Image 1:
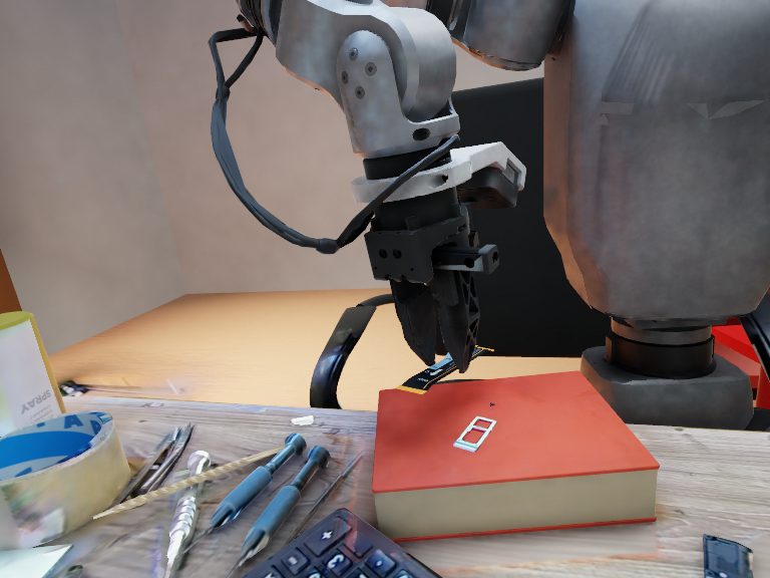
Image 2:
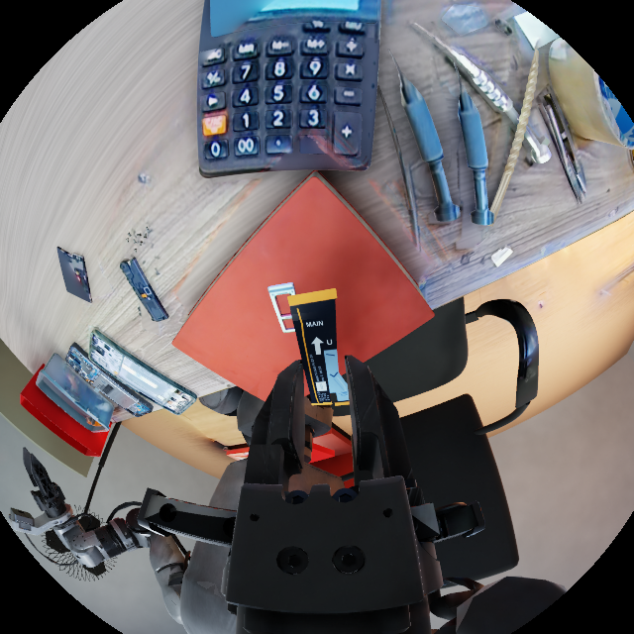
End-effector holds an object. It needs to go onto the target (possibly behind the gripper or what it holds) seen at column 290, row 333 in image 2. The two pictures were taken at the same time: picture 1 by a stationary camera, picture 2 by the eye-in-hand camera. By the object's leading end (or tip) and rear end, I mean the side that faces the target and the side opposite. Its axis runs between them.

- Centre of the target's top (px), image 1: (493, 420)
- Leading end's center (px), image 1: (450, 367)
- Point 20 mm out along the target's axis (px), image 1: (491, 393)
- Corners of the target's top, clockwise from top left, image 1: (377, 389), (579, 369), (665, 465), (370, 490)
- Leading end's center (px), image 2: (321, 364)
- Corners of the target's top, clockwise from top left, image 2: (314, 174), (438, 315), (280, 410), (169, 344)
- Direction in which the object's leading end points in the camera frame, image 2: [0.00, -0.69, 0.73]
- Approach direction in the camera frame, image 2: [0.01, -0.62, 0.79]
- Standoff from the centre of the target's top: 40.9 mm
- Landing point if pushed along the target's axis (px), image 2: (321, 314)
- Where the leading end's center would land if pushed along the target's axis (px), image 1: (454, 420)

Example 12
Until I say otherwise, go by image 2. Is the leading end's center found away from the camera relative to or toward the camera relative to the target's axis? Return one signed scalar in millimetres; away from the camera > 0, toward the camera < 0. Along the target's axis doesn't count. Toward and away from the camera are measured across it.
-17.3

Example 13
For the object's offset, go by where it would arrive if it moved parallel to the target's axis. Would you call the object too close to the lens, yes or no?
Yes

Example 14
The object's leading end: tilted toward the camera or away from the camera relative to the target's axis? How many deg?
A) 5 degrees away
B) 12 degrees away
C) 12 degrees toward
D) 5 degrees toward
D

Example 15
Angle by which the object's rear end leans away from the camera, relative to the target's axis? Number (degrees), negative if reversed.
5

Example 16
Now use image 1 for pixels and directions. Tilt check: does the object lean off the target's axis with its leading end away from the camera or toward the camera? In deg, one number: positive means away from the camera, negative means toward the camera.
-5

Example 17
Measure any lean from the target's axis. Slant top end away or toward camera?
toward

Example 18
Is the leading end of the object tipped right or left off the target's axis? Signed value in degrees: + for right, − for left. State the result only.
-2

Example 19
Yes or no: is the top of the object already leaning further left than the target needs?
no
